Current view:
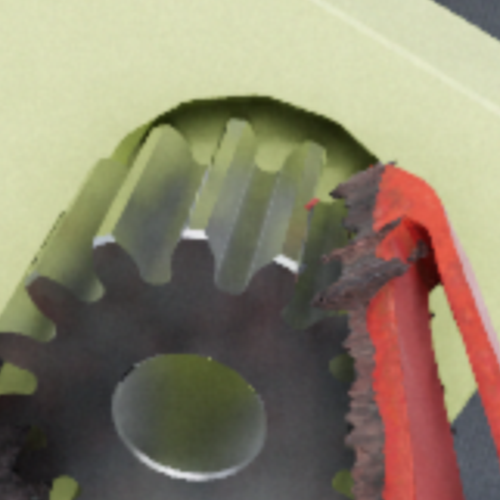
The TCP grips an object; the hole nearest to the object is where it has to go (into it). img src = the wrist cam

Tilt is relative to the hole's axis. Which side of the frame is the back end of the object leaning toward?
Right
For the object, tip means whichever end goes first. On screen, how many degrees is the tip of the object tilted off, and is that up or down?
11.0°, up
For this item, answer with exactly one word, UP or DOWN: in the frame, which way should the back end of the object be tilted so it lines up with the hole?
UP
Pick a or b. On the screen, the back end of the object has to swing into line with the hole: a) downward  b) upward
b
